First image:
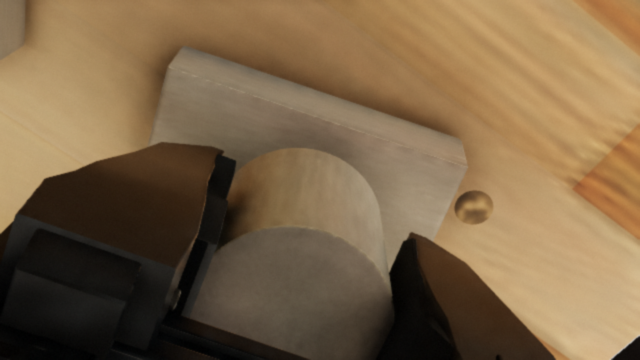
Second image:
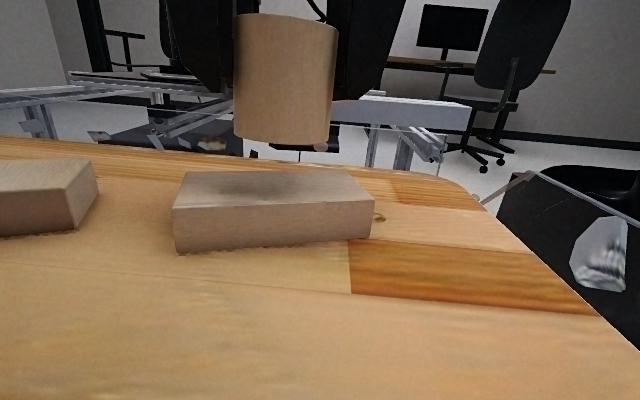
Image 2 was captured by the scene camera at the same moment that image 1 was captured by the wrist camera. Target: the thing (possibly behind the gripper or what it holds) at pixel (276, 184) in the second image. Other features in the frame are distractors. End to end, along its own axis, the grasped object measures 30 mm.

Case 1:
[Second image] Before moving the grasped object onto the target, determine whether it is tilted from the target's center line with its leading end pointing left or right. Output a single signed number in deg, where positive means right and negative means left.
-1.0
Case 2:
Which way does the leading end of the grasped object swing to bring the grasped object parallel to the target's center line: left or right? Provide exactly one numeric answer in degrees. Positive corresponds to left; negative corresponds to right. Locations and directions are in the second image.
-1.0
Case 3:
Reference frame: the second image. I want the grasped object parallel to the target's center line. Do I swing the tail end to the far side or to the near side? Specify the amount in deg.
near side, 3.8 degrees
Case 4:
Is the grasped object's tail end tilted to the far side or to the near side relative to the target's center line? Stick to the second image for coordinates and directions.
far side
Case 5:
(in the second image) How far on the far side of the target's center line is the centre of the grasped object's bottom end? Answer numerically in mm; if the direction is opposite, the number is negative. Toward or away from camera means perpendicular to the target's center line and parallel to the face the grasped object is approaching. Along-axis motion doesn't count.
0.5
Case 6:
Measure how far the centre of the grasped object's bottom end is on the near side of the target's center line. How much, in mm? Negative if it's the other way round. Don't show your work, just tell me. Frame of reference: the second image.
-0.5
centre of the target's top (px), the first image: (297, 183)
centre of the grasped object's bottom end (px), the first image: (298, 224)
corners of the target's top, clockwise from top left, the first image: (166, 65), (469, 167), (413, 287), (132, 197)
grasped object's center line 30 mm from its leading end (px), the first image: (290, 318)
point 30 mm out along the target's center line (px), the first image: (281, 264)
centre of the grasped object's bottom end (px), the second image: (282, 135)
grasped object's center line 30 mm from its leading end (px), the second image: (286, 27)
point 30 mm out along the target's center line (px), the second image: (278, 89)
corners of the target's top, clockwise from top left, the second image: (184, 171), (345, 169), (376, 199), (169, 208)
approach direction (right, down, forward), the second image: [-0.08, 0.91, 0.42]
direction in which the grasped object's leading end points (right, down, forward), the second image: [-0.09, 0.93, 0.35]
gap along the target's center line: 16.3 mm
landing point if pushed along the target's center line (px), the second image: (280, 184)
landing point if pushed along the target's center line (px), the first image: (305, 184)
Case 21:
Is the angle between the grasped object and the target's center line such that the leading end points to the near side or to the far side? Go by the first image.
far side
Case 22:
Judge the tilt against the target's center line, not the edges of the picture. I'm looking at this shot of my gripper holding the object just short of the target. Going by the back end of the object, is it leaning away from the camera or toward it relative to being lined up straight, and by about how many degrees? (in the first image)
Toward the camera, 3.4°
